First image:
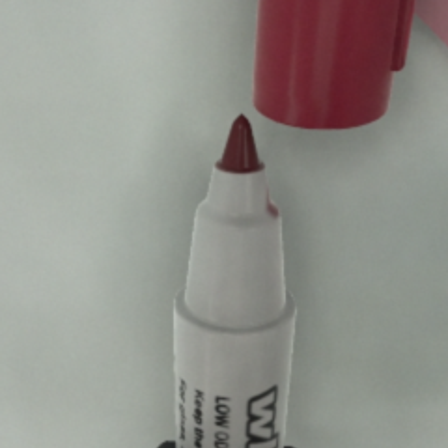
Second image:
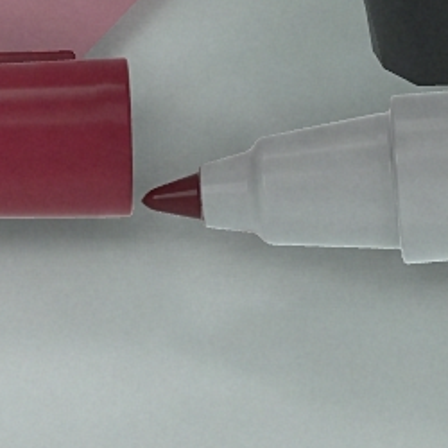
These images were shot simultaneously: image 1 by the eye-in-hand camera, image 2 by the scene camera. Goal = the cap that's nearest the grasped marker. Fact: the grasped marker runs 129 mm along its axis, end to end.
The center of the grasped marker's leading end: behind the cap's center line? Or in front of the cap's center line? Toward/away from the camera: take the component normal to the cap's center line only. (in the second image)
In front
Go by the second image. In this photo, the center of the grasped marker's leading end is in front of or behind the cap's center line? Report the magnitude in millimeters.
In front, 6.5 mm
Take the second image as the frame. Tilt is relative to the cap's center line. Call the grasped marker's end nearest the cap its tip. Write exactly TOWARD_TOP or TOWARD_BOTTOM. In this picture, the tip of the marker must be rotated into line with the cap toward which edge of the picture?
TOWARD_TOP
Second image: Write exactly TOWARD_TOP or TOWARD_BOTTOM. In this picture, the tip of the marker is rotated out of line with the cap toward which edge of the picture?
TOWARD_BOTTOM
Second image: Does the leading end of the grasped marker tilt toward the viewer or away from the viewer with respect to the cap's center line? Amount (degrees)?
Away, 5°
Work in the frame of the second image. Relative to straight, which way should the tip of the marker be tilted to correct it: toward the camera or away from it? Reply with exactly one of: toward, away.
toward
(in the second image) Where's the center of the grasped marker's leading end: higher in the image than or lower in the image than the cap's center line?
Lower
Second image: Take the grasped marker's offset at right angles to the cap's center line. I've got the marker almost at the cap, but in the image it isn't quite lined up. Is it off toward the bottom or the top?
bottom
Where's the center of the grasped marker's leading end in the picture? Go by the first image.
(241, 113)
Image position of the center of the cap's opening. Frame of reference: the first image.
(319, 103)
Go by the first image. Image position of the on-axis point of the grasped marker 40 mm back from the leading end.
(231, 389)
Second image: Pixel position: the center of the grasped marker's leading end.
(139, 201)
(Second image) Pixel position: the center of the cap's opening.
(129, 137)
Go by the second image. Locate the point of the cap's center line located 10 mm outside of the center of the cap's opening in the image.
(231, 134)
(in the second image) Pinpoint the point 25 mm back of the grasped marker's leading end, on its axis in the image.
(396, 179)
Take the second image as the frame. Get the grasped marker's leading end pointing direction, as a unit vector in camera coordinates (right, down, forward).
[-1.00, 0.08, 0.04]
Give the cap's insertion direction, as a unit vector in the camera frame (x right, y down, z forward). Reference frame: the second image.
[-1.00, 0.03, -0.05]
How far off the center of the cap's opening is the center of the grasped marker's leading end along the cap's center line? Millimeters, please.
0.6 mm
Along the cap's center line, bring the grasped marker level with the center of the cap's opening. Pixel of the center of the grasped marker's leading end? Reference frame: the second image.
(133, 201)
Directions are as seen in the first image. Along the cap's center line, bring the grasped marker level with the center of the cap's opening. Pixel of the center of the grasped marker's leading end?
(241, 107)
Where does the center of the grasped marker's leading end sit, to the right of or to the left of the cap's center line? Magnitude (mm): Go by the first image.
Left, 8.8 mm
